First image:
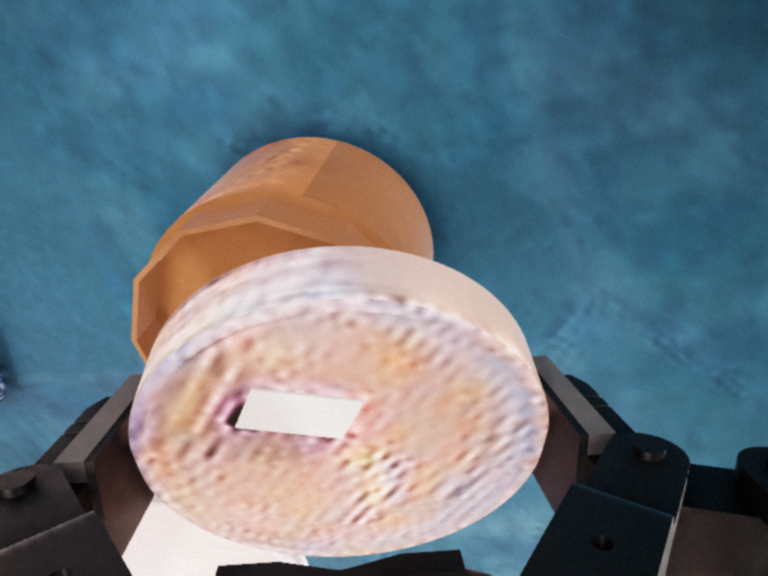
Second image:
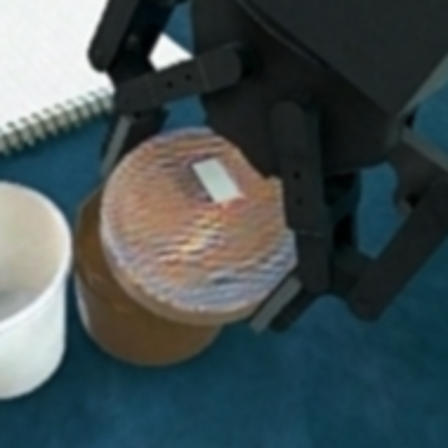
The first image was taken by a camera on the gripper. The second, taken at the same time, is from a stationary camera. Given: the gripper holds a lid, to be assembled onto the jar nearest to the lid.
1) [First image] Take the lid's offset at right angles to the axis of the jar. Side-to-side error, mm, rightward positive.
20.3 mm
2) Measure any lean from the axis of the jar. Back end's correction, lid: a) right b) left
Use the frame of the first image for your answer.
b
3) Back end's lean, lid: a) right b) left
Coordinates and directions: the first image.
a
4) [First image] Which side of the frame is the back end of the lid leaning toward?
Right
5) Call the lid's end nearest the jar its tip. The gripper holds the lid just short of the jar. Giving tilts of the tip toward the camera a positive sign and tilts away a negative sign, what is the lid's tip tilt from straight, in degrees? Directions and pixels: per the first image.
+3°
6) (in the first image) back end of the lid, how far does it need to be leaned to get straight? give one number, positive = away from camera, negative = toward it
-3°
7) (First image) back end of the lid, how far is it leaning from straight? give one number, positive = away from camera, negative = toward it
+3°
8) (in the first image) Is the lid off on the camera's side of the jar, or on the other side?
the camera's side
